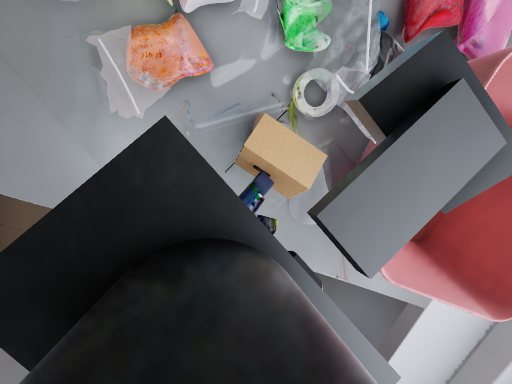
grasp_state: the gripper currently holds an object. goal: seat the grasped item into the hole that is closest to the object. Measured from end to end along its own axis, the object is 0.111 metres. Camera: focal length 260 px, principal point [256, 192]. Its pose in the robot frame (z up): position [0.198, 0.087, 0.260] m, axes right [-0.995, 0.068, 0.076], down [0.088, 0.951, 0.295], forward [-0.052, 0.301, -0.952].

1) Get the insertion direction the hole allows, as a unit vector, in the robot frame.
[-0.58, -0.65, -0.50]
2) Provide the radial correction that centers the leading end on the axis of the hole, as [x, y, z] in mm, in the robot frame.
[5.2, -2.4, -3.0]
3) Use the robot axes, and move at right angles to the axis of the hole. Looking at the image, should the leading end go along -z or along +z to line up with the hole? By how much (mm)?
-z, 3.0 mm
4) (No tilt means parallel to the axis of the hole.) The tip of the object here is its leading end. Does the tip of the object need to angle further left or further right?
Further left
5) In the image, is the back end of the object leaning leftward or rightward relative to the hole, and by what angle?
Leftward, 9°
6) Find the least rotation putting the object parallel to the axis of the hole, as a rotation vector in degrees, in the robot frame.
[-9, 1, 10]
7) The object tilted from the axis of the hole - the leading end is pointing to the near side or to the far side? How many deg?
far side, 10°
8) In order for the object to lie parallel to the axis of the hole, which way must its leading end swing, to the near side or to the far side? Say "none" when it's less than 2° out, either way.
near side
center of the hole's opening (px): [261, 171]
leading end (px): [267, 177]
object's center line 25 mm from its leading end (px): [247, 199]
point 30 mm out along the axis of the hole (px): [241, 203]
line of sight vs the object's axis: 58°
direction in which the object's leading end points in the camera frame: [0.59, -0.66, 0.47]
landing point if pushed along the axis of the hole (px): [269, 174]
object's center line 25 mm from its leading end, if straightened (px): [251, 204]
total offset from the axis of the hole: 6.4 mm
